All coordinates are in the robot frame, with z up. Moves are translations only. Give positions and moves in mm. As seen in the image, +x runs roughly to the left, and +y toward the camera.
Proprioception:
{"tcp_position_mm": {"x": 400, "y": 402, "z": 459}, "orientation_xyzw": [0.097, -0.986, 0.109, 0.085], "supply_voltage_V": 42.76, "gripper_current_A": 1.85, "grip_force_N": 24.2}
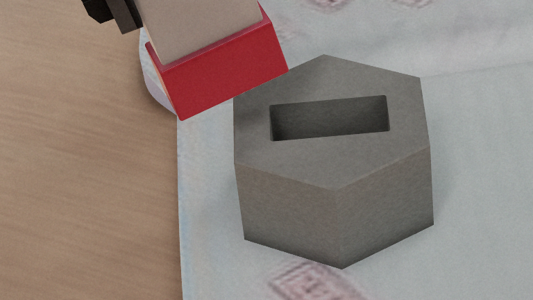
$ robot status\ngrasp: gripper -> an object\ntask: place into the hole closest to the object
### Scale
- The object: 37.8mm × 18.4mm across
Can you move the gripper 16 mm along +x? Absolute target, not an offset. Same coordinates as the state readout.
{"x": 416, "y": 402, "z": 459}
